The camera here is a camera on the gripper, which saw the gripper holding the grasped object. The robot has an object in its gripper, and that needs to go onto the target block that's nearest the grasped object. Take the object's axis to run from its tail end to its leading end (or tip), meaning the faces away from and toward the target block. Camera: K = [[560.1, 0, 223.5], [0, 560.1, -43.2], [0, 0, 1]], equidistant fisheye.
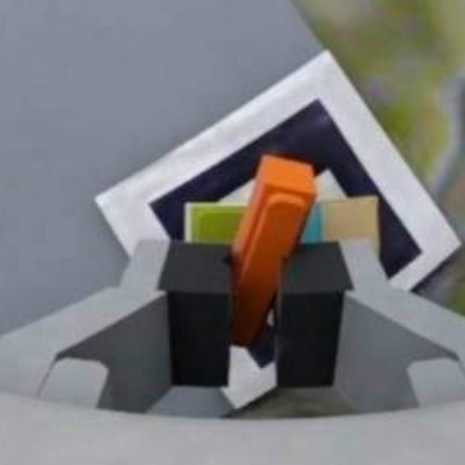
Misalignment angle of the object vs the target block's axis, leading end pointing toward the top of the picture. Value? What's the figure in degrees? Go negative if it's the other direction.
+29

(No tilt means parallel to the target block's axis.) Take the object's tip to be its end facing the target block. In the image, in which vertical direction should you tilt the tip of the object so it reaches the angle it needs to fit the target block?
Down

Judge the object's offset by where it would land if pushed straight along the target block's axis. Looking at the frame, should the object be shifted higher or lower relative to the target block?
Lower

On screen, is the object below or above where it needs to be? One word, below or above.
above

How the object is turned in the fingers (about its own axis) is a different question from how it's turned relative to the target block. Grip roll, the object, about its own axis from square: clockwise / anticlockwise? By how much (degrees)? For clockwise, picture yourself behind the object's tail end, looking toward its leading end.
15° clockwise

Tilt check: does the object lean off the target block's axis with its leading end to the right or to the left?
right

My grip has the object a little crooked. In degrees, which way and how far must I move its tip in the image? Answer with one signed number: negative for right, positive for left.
8°

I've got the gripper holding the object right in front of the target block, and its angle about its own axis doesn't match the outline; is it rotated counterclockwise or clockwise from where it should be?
It's rotated 14° clockwise from where it should be.

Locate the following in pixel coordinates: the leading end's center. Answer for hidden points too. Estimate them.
(258,241)

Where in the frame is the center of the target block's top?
(233,245)

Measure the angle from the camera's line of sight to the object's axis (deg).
34

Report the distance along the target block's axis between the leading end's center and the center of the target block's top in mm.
Unclear when looking along the axis: probably 7 to 19 mm. A side view would settle it.

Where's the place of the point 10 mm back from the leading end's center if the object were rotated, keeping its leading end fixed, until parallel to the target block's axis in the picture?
(270,246)
